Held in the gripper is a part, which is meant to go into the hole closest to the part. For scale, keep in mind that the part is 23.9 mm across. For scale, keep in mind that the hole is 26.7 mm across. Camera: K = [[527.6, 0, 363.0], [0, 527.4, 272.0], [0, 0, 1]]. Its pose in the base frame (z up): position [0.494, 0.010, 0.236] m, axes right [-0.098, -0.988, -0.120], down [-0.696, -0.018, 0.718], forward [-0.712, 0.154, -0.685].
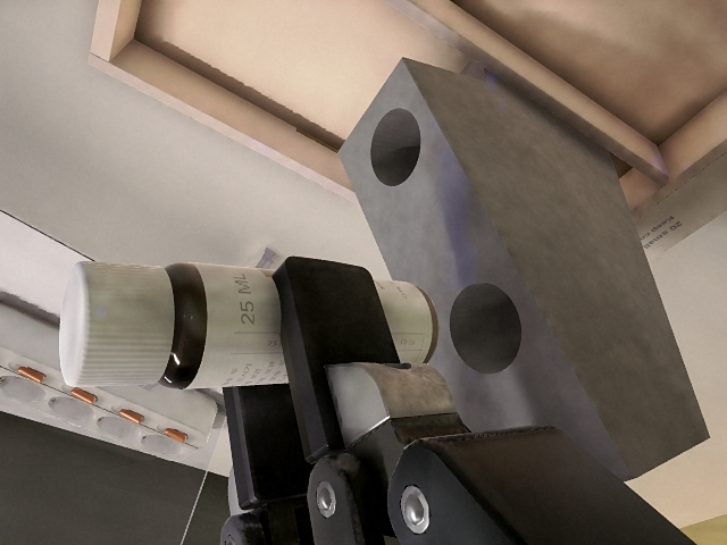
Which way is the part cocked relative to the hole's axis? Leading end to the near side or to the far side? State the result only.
Far side
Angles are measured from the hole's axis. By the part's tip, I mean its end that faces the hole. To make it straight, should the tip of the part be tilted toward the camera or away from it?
The tip should be tilted 2° toward the camera.
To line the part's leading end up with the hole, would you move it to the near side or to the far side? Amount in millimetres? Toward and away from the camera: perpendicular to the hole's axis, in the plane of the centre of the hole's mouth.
0.8 mm to the far side
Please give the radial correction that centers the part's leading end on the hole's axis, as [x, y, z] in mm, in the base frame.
[-2.0, 0.2, 1.6]
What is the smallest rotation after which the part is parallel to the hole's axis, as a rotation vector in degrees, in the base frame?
[2, -4, 4]
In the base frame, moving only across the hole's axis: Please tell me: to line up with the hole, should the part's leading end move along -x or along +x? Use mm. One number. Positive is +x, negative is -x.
-2.0
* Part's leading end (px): (408, 328)
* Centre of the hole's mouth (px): (483, 328)
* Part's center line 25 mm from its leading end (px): (329, 327)
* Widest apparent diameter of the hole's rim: 92 px
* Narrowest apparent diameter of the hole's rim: 71 px
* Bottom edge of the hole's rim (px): (490, 373)
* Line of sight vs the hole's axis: 40 deg
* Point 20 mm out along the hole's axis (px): (434, 334)
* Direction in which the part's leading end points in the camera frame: [0.78, 0.08, 0.62]
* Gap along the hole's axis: 29.6 mm
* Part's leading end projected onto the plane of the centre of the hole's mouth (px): (483, 319)
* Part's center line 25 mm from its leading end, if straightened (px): (328, 338)
